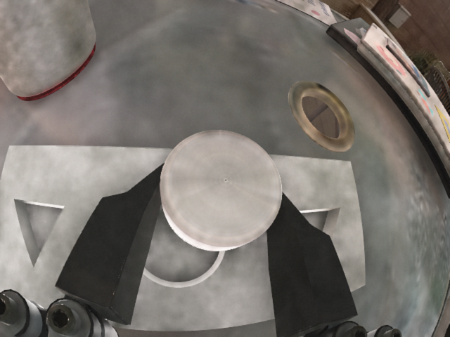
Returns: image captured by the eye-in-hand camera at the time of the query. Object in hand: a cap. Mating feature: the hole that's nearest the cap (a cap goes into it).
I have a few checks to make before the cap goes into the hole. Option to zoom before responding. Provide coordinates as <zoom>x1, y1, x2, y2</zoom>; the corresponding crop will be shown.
<zoom>90, 100, 320, 330</zoom>
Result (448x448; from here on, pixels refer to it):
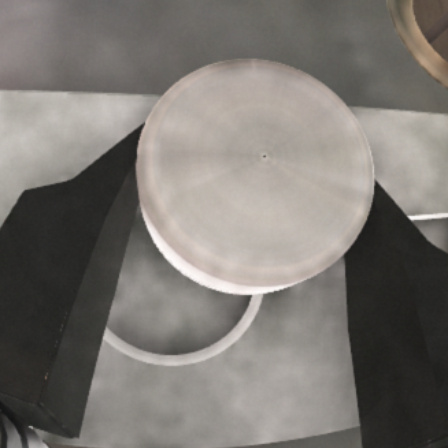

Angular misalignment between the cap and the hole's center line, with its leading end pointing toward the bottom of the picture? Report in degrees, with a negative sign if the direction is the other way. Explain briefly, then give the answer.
Leading end at (245, 190)
10 mm back along its center line: (254, 174)
If it were straight, that would be at (255, 179)
The difference has a component of 5.1 px toward the top of the picture
At about 5.32 px/mm, that's 5.1 / 5.32 = 1.0 mm
Its back end leans asin(1.0 / 10) = 6° that way, so its leading end points toward the bottom of the picture
Answer: 6

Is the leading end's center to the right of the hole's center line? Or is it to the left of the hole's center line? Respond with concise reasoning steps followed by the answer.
Leading end at (245, 190), hole at (168, 270)
Gap along the axis ≈ 10.5 mm
Pushed straight in, it lands at (236, 199)
Its miss has a component of 66.4 px to the right
Scale that way ≈ 4.45 px/mm
Offset = 66.4 / 4.45 = 14.9 mm
Answer: right

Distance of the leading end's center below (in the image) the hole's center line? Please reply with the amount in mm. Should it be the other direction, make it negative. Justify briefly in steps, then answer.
Leading end at (245, 190), hole at (168, 270)
Gap along the axis ≈ 10.5 mm
Pushed straight in, it lands at (236, 199)
Its miss has a component of 74.4 px toward the top of the picture
Scale that way ≈ 4.4 px/mm
Offset = 74.4 / 4.4 = 16.9 mm
Answer: -16.9

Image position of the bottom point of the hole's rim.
(167, 365)

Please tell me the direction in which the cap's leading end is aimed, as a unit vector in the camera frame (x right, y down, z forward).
[-0.21, 0.43, 0.88]

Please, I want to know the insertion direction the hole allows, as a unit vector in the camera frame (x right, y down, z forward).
[-0.23, 0.34, 0.91]

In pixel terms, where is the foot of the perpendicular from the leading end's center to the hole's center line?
(168, 270)
